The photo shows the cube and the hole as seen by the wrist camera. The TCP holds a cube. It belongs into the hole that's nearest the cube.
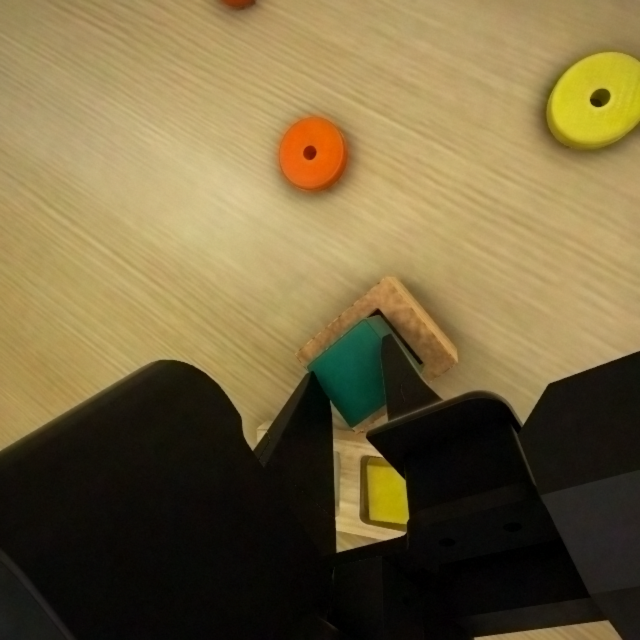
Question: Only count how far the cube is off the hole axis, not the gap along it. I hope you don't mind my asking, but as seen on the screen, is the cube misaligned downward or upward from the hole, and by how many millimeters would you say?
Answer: Downward, 1 mm
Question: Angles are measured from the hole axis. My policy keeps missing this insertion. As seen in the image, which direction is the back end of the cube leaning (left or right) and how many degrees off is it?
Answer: Left, 4.9 degrees
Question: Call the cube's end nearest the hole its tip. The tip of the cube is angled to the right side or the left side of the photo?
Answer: It is angled to the right side.
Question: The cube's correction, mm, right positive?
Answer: -2 mm
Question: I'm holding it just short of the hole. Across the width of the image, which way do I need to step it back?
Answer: To the left.
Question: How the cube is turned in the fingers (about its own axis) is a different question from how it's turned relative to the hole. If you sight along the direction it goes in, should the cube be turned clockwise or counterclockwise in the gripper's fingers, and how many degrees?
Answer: Clockwise, 12.3 degrees
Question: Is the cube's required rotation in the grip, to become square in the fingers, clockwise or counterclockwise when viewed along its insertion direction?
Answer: Clockwise
